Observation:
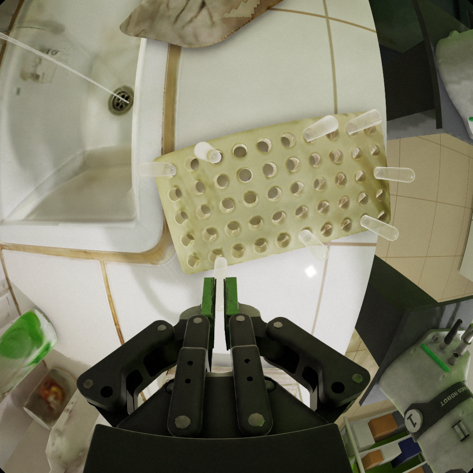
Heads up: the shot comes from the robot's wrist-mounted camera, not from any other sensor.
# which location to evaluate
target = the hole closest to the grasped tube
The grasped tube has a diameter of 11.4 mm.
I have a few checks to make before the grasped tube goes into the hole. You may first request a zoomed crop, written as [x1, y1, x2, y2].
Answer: [150, 220, 250, 320]
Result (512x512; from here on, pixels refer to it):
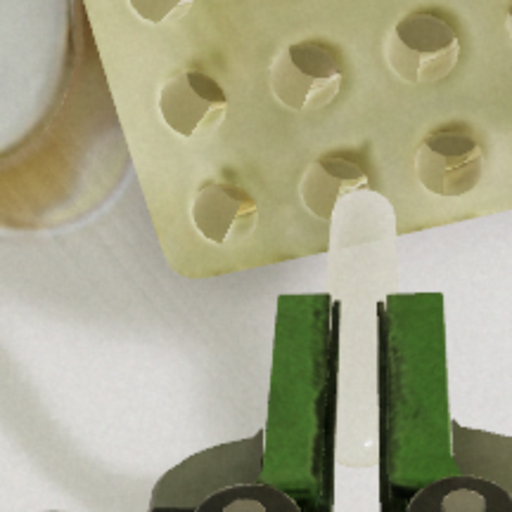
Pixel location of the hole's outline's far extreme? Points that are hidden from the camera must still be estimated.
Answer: (327, 220)
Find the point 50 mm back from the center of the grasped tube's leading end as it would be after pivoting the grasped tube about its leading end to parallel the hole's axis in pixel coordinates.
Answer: (332, 356)
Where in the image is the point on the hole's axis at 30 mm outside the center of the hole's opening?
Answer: (314, 259)
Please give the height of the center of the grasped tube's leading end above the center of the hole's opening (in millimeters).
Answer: 3.4 mm
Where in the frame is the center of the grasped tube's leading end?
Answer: (363, 218)
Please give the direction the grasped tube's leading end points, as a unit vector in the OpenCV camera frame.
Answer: [-0.05, -0.29, 0.96]
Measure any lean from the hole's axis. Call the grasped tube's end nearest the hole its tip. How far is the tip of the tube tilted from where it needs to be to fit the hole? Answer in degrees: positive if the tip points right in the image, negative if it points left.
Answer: -4°
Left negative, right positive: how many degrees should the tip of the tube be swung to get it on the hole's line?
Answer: 4°
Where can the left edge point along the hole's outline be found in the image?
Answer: (301, 180)
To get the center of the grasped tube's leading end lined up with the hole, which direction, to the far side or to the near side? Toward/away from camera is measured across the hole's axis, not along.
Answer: Near side
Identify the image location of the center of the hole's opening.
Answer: (335, 189)
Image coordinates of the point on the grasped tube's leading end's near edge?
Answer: (371, 189)
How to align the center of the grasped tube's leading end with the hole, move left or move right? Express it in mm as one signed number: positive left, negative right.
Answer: +6.1
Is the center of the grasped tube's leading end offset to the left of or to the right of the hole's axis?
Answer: Right
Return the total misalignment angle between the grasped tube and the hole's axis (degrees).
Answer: 4°
